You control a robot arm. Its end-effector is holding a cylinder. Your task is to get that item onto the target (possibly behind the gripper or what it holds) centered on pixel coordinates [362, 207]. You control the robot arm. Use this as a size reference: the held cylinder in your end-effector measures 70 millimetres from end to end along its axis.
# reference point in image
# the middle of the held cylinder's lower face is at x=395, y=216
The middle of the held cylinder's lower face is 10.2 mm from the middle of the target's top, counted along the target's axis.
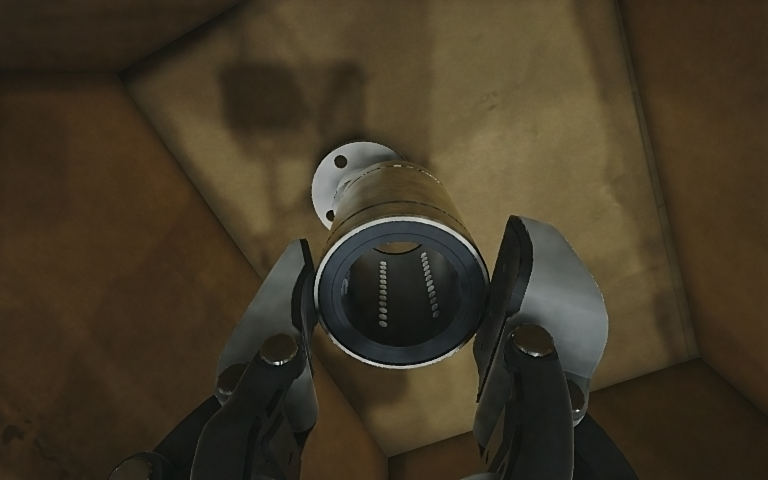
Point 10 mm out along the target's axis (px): x=361, y=214
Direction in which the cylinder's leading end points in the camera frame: [0.00, -0.39, 0.92]
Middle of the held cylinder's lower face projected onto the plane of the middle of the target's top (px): x=394, y=209
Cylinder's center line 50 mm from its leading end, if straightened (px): x=399, y=269
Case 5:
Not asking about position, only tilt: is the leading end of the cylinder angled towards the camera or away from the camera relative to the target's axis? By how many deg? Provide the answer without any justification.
Away, 1 deg
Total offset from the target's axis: 15.2 mm
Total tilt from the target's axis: 1 deg
